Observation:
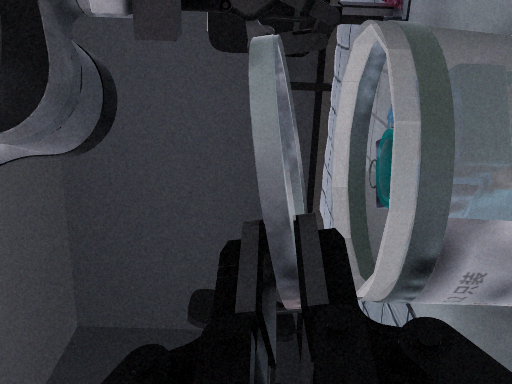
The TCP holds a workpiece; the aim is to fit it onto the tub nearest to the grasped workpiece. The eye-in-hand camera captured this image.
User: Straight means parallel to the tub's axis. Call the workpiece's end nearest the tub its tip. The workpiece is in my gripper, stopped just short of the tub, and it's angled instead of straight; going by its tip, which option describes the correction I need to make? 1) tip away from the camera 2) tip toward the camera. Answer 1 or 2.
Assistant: 1
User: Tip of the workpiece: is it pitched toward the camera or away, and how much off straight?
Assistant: Toward, 9°
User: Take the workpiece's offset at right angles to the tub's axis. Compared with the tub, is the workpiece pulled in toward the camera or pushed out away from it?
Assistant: Pushed out
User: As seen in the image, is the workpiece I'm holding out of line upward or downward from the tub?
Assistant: downward
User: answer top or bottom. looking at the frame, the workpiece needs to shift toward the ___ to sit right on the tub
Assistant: top
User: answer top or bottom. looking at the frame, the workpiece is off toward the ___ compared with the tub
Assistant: bottom
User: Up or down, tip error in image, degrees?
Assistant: Up 9°
